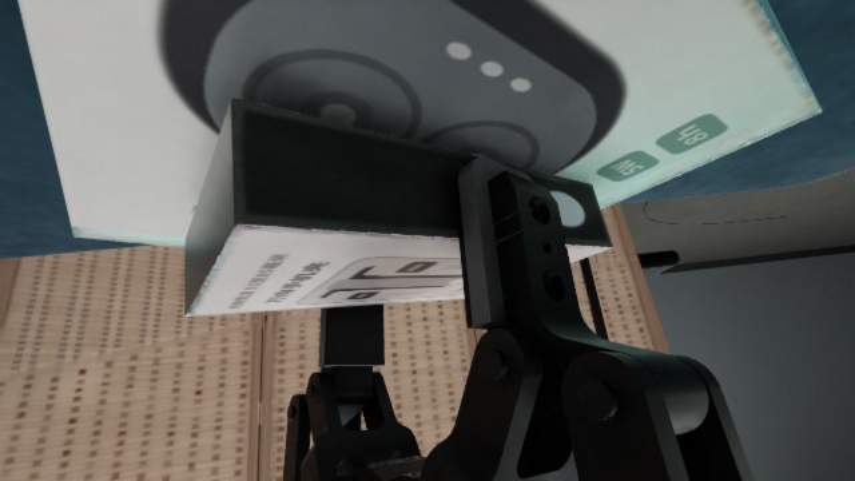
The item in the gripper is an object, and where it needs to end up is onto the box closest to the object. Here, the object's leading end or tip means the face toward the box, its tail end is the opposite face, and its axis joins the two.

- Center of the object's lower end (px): (400, 210)
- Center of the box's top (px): (414, 179)
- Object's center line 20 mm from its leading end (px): (411, 271)
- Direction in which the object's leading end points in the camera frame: [-0.18, -0.94, 0.29]
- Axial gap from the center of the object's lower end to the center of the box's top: 6 mm

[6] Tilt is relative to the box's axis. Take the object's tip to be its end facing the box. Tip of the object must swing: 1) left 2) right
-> 2

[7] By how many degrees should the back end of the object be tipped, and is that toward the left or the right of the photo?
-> 4°, toward the left.

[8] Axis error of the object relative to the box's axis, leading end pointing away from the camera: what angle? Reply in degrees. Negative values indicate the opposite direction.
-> -2

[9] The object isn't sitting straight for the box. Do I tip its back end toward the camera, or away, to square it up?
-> Toward

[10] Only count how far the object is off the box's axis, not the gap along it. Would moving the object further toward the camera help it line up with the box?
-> Yes

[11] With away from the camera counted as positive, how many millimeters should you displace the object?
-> -9 mm
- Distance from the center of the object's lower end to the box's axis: 10 mm
